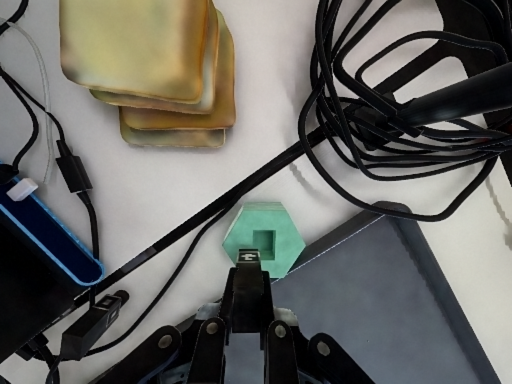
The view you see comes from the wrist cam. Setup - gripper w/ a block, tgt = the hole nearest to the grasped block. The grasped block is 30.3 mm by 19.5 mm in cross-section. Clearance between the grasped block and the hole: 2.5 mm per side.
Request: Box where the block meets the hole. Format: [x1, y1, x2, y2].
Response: [190, 220, 340, 370]
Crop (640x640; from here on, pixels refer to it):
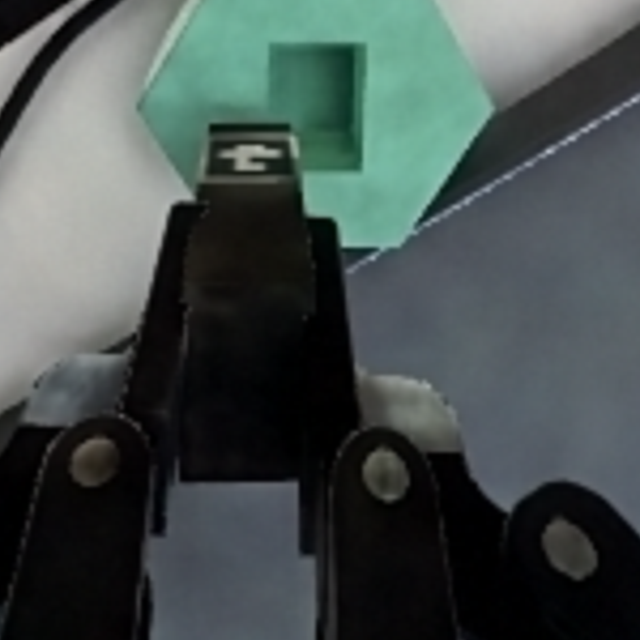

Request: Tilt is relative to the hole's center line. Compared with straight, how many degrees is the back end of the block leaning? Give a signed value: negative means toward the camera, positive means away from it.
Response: -6°

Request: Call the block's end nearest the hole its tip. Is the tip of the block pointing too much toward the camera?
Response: No

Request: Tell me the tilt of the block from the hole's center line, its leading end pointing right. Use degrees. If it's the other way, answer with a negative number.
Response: -2

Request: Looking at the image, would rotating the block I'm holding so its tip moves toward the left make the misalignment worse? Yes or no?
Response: Yes

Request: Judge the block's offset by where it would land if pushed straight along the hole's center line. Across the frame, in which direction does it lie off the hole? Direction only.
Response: left

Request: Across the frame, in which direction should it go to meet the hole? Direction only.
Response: right

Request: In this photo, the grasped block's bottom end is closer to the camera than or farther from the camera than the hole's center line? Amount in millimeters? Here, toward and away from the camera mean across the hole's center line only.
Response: 6.6 mm farther

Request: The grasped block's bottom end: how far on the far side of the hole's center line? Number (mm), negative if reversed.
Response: +6.6
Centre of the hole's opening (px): (316, 109)
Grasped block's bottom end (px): (249, 163)
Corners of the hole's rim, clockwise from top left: (268, 43), (366, 43), (362, 172), (267, 172)
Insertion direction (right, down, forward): [-0.02, -0.17, 0.98]
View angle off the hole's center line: 28°
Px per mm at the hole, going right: 3.9
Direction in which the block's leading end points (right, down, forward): [-0.04, -0.06, 1.00]
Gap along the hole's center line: 12.1 mm
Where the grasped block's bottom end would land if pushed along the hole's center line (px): (251, 136)
